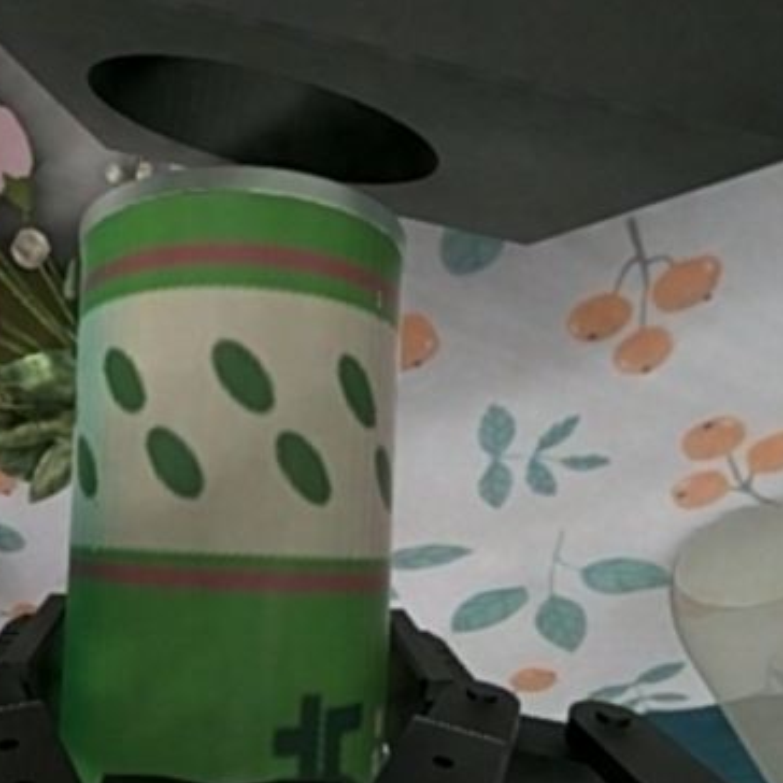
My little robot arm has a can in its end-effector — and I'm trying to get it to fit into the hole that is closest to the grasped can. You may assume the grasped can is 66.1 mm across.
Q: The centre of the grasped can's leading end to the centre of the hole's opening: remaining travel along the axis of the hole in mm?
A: 23.0 mm

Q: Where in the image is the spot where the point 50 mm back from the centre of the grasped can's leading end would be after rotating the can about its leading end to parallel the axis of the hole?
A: (197, 482)

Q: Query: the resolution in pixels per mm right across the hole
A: 5.0

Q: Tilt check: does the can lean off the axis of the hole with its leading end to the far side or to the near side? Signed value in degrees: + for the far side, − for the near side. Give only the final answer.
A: 19

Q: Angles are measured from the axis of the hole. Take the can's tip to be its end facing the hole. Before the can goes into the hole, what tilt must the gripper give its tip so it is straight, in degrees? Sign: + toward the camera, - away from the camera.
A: +19°

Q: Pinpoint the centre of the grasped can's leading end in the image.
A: (243, 253)

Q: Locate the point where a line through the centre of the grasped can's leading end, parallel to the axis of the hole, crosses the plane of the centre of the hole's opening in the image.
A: (268, 131)

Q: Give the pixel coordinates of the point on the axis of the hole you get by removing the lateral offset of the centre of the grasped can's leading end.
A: (240, 253)

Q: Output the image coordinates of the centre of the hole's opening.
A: (264, 132)

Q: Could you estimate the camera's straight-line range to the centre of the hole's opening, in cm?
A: 15.7 cm

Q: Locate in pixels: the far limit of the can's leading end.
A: (239, 307)

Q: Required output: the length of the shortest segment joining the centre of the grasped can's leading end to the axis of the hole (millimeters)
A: 1.8 mm
